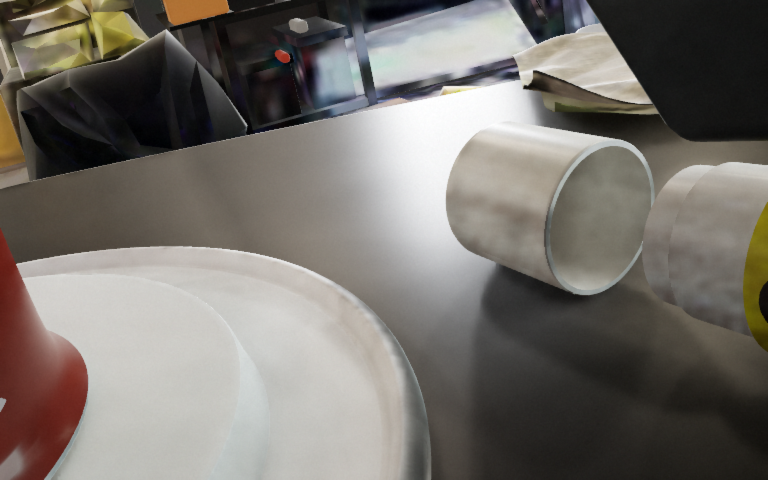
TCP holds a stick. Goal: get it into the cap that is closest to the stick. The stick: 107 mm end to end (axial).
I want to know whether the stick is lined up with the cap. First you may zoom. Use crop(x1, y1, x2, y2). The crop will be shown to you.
crop(418, 80, 768, 430)
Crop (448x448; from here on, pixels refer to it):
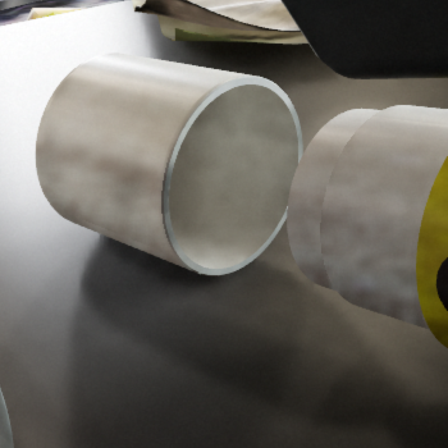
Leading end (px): [346, 198]
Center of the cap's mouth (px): [236, 178]
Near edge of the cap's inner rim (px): [174, 161]
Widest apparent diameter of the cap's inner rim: 190 px
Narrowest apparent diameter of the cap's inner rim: 120 px
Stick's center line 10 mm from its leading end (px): [414, 213]
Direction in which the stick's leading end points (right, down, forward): [-0.53, -0.19, 0.83]
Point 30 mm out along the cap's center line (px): [423, 231]
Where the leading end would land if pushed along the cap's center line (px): [229, 166]

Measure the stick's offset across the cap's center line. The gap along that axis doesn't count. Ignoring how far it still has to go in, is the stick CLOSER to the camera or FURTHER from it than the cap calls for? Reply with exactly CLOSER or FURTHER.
CLOSER

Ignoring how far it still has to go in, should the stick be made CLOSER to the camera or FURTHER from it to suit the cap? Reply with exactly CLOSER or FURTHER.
FURTHER

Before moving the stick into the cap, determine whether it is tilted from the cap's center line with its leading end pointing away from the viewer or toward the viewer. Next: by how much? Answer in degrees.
3 degrees away

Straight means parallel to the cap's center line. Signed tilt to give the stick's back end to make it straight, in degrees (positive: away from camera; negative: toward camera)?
+3°

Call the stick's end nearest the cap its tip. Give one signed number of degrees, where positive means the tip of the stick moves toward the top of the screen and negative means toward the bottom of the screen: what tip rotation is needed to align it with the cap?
3

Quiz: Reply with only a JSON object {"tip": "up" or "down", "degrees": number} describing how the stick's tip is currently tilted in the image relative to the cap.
{"tip": "down", "degrees": 3}
